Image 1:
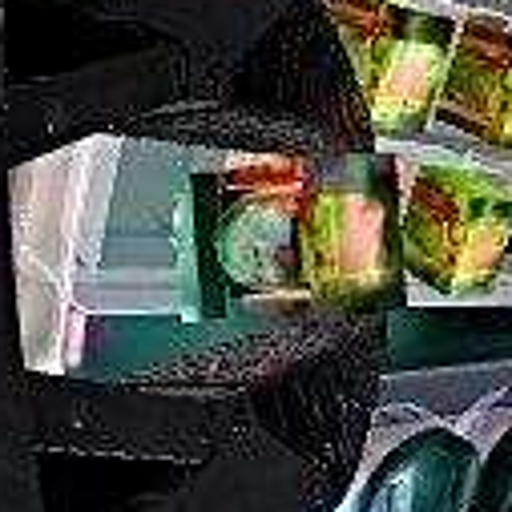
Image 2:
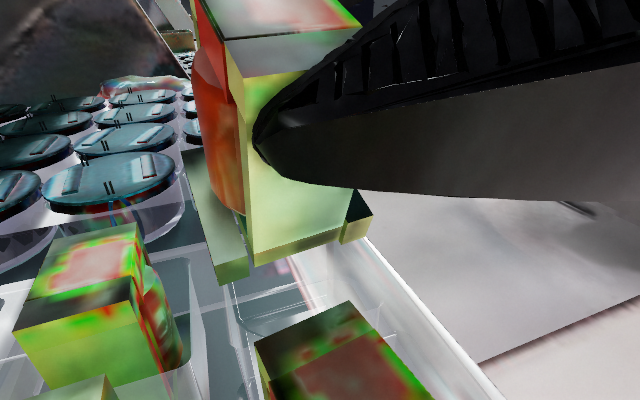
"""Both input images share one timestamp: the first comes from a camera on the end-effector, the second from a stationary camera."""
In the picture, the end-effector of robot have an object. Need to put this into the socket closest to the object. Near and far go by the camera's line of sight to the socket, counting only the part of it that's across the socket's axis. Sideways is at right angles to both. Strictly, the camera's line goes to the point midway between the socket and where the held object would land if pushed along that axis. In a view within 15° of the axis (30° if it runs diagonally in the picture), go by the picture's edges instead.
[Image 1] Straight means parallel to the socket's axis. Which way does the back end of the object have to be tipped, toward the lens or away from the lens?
Away from the lens
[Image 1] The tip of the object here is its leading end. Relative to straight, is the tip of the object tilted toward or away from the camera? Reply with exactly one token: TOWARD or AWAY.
AWAY
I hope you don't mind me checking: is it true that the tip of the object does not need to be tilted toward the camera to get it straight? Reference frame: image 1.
No
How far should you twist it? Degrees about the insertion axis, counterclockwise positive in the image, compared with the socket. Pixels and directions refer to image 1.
-6
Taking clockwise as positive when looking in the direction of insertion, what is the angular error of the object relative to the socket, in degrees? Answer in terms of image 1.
-6°
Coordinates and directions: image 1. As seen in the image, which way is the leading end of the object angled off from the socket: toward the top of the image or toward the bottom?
bottom
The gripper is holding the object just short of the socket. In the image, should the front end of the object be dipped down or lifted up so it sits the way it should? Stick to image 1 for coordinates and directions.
up
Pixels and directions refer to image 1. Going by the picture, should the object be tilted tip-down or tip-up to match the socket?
tip-up
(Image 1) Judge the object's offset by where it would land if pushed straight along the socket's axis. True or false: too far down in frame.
False
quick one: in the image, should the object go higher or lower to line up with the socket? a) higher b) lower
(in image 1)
b
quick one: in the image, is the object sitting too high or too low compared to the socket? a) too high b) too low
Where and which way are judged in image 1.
a
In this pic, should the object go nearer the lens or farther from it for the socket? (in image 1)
Nearer
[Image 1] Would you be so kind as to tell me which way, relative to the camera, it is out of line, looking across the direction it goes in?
Away from the camera
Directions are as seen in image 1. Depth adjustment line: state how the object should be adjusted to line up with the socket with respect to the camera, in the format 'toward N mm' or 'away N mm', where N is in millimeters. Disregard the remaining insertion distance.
toward 3.2 mm
